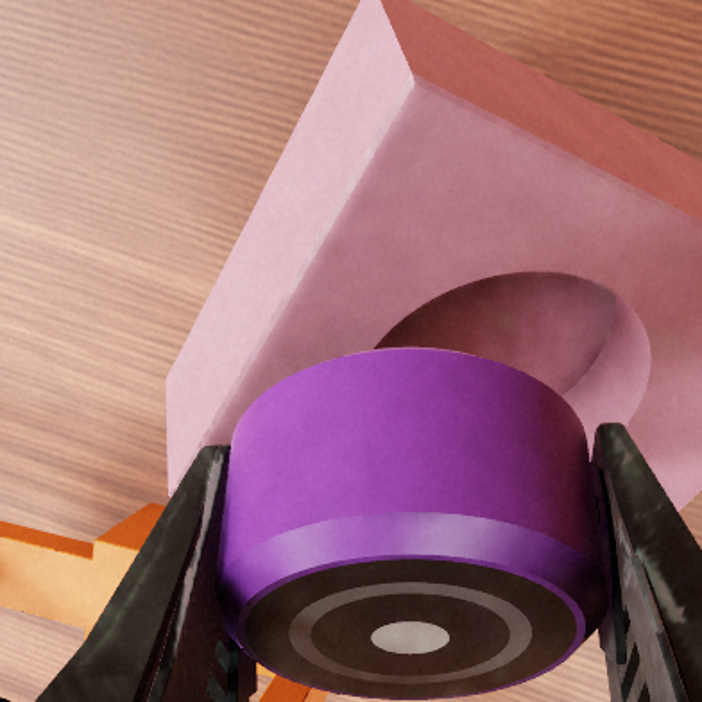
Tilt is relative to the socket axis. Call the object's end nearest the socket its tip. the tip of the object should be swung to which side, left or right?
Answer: left
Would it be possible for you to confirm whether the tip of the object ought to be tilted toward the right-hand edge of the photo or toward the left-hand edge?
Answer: It ought to be tilted toward the left-hand edge.
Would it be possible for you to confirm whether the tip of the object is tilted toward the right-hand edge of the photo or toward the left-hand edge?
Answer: It is tilted toward the right-hand edge.
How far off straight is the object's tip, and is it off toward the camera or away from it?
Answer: 6°, toward the camera
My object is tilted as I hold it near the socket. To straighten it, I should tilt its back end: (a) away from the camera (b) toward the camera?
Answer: b
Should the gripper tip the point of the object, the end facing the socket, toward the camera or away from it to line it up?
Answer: Away from it
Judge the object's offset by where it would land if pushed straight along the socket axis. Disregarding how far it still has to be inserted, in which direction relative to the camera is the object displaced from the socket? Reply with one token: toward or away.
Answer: toward
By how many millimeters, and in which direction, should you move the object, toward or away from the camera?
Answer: 15.1 mm away from the camera
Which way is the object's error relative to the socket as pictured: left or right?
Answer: Left
